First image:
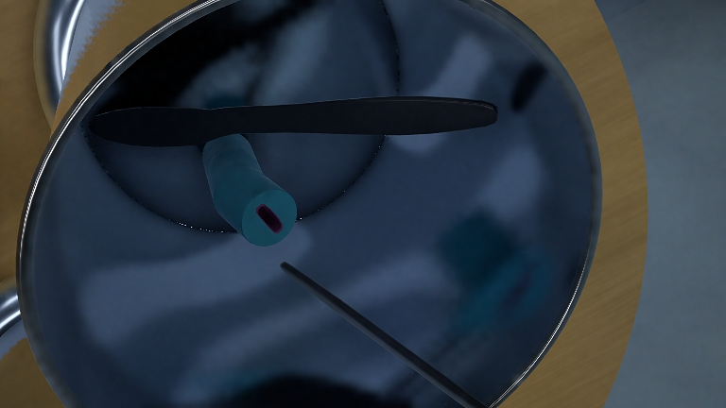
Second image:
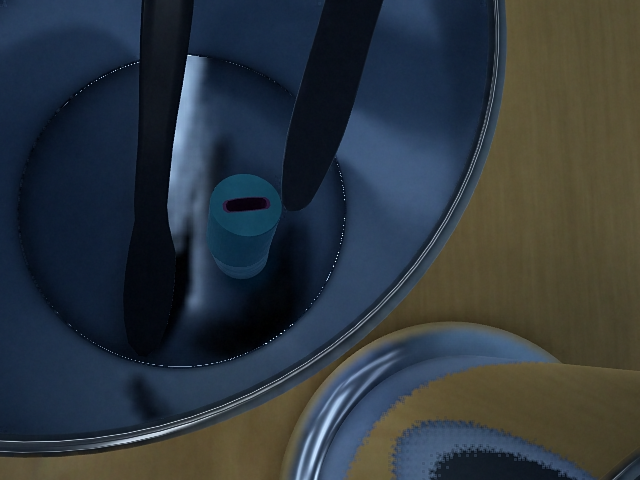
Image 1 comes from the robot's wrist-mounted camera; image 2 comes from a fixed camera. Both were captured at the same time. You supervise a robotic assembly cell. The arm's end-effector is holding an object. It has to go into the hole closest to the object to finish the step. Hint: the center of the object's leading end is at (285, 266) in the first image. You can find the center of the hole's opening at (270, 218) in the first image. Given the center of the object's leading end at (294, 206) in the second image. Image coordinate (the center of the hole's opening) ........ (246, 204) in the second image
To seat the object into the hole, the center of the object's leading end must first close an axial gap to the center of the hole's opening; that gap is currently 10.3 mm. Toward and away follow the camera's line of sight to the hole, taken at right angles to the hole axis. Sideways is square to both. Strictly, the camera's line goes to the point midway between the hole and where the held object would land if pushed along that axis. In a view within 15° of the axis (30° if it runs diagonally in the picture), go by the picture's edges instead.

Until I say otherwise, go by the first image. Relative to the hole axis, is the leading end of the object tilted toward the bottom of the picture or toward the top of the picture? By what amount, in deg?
Down, 4 degrees
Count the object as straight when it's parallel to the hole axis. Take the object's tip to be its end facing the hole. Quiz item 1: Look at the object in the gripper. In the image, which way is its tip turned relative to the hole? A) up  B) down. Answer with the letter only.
B
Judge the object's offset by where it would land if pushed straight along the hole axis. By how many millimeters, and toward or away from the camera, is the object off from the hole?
10.0 mm away from the camera.
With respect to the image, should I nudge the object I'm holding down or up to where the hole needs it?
up
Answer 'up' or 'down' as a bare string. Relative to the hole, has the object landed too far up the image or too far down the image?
down
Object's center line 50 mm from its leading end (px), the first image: (378, 334)
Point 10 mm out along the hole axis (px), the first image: (284, 230)
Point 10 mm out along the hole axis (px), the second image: (250, 186)
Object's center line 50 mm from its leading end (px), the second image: (332, 69)
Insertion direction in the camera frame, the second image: [-0.23, 0.42, 0.88]
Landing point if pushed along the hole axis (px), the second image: (288, 224)
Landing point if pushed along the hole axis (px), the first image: (270, 253)
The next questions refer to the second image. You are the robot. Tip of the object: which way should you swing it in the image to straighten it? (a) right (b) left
b
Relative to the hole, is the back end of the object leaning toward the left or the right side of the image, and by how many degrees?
Toward the left side, 3 degrees
